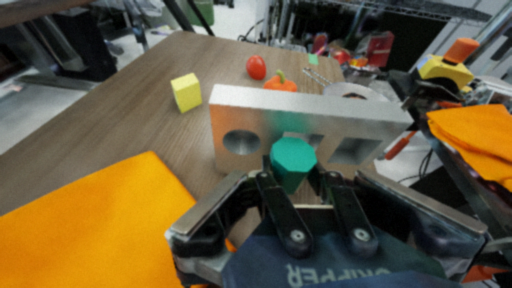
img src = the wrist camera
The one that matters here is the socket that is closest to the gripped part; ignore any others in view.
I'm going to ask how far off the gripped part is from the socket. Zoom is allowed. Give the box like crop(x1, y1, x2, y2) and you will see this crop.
crop(240, 90, 380, 230)
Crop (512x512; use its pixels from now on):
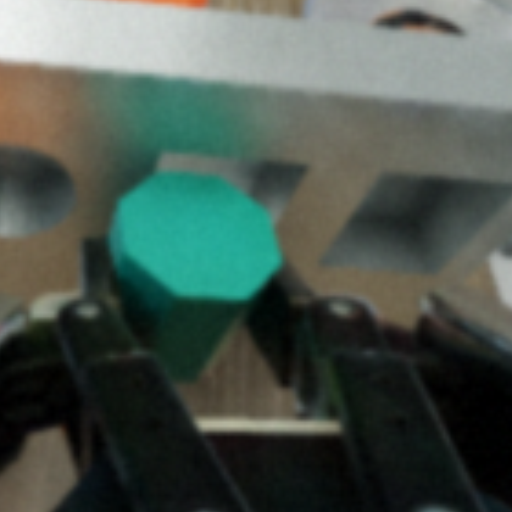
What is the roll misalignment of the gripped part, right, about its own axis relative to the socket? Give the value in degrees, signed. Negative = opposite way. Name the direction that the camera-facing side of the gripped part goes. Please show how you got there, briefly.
Across its leading end, its midline runs from [135, 220] to [201, 225]
Matched to the socket, that would run from [135, 220] to [201, 224]
So it's rolled about 1° right
Final answer: 1
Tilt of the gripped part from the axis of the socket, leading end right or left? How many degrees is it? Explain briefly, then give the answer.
Leading end at [168, 222]
30 mm back along its center line: [182, 319]
If it were straight, that would be at [179, 320]
The difference has a component of 3.3 px right
At about 4.21 px/mm, that's 3.3 / 4.21 = 0.8 mm
Its back end leans asin(0.8 / 30) = 2° that way, so its leading end points left
Final answer: left, 2 degrees
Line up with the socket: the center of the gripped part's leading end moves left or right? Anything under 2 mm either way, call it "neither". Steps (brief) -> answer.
Leading end at [168, 222], socket at [212, 211]
Gap along the axis ≈ 2.3 mm
Pushed straight in, it lands at [167, 216]
Its miss has a component of 45.2 px left
Scale that way ≈ 3.75 px/mm
Offset = 45.2 / 3.75 = 12.1 mm
Final answer: right
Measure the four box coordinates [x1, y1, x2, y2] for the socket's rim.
[130, 151, 310, 260]
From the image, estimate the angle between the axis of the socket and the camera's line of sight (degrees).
51 degrees
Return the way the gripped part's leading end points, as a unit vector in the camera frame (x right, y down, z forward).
[0.00, -0.75, 0.66]
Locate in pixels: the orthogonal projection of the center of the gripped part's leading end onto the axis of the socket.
[214, 218]
